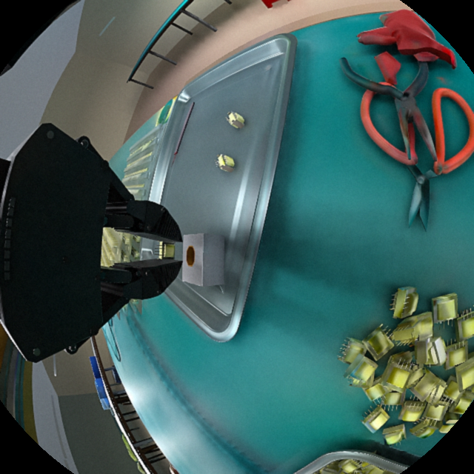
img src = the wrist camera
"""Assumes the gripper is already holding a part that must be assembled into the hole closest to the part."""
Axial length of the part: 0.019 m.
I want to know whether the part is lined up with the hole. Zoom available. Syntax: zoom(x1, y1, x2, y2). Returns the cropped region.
zoom(140, 200, 240, 300)
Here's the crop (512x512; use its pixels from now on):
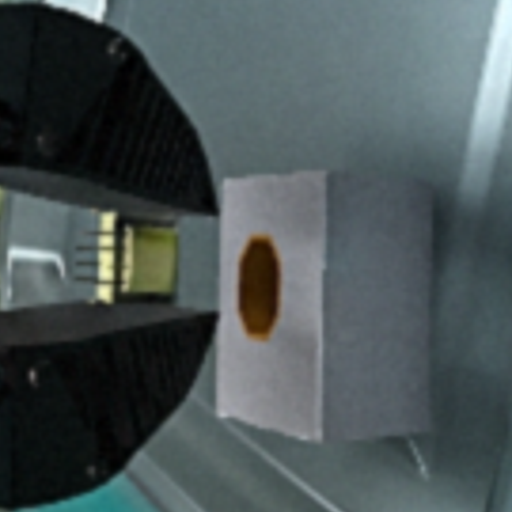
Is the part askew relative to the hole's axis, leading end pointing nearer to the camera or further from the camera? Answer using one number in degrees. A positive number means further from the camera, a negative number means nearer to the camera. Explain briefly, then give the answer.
Leading end at [171, 260]
10 mm back along its center line: [126, 258]
If it were straight, that would be at [126, 258]
The difference has a component of 0.5 px nearer to the camera
At about 2.14 px/mm, that's 0.5 / 2.14 = 0.2 mm
Its back end leans asin(0.2 / 10) = 1° that way, so its leading end points further from the camera
Answer: +1
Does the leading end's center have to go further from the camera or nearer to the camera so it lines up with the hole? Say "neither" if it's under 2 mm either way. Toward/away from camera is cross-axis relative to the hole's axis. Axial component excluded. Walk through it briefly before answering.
Leading end at [171, 260], hole at [258, 287]
Gap along the axis ≈ 20.1 mm
Pushed straight in, it lands at [257, 264]
Its miss has a component of 1.7 px further from the camera
Scale that way ≈ 2.54 px/mm
Offset = 1.7 / 2.54 = 0.7 mm
Answer: neither
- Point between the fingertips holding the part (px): [154, 259]
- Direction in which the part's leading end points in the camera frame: [0.68, 0.08, 0.72]
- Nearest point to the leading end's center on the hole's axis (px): [172, 285]
